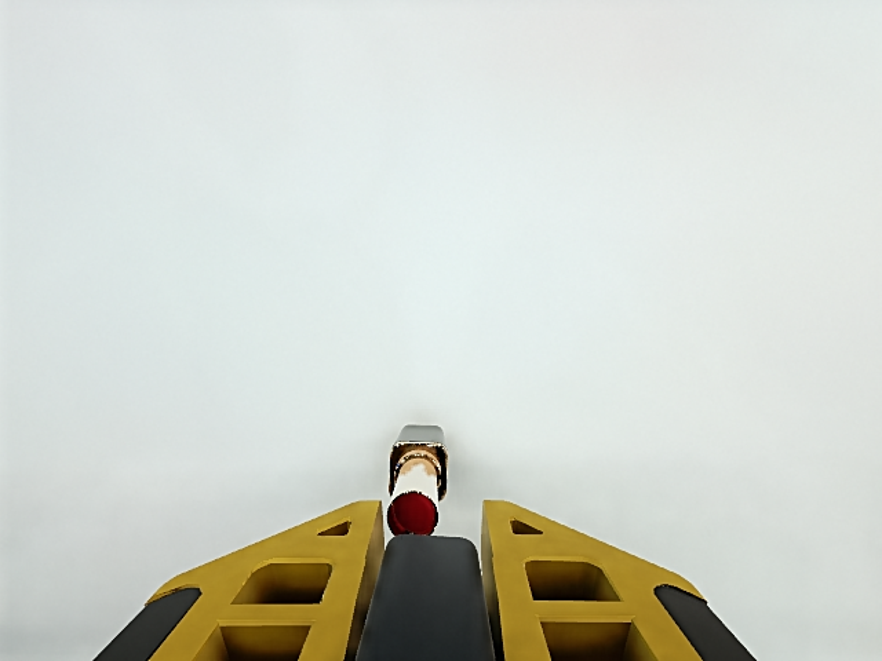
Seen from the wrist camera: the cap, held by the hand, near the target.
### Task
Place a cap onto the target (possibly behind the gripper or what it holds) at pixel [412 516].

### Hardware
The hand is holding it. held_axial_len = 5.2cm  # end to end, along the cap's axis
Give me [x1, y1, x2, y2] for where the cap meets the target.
[320, 431, 550, 661]
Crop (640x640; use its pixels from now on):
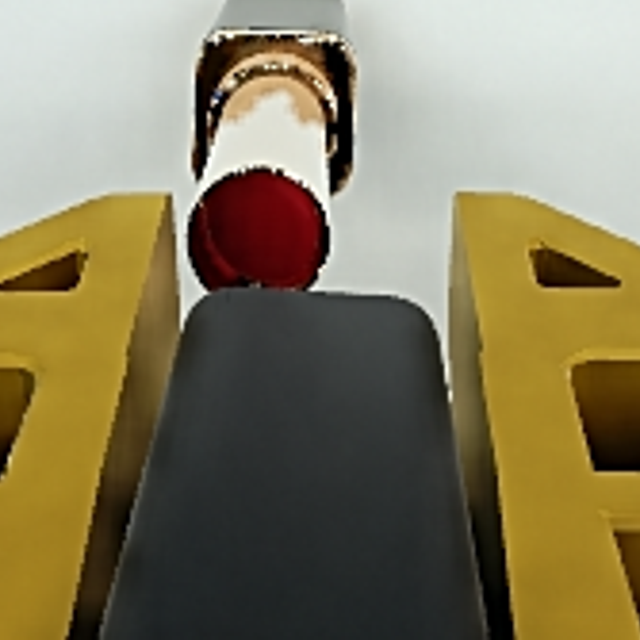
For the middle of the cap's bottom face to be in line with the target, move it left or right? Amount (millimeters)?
3.6 mm left
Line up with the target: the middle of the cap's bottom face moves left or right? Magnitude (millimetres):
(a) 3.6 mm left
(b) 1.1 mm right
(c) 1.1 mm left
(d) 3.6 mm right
a
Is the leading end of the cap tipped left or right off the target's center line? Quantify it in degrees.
1 deg right
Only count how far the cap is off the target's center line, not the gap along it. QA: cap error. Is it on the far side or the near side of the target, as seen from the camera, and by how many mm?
Far side, 7.5 mm
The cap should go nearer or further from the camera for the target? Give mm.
Nearer, 7.5 mm.
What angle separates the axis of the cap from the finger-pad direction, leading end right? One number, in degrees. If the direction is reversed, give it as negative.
0
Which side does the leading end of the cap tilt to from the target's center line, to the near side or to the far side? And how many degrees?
4 deg to the near side
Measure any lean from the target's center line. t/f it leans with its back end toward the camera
false
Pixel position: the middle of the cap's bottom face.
(306, 422)
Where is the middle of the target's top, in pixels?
(258, 239)
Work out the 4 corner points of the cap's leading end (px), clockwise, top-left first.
(183, 283), (443, 298), (429, 560), (168, 546)
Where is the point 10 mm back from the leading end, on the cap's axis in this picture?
(301, 522)
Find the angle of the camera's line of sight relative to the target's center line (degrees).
16
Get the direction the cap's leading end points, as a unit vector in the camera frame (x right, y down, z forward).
[0.00, 0.02, 1.00]
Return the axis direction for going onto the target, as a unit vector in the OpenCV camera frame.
[-0.02, 0.09, 1.00]
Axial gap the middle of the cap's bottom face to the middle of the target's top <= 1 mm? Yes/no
No
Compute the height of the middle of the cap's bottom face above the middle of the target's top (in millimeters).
8.6
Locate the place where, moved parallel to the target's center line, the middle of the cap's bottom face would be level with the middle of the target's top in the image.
(306, 364)
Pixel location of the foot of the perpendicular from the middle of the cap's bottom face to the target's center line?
(252, 282)
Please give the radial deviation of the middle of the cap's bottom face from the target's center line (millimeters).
8.3
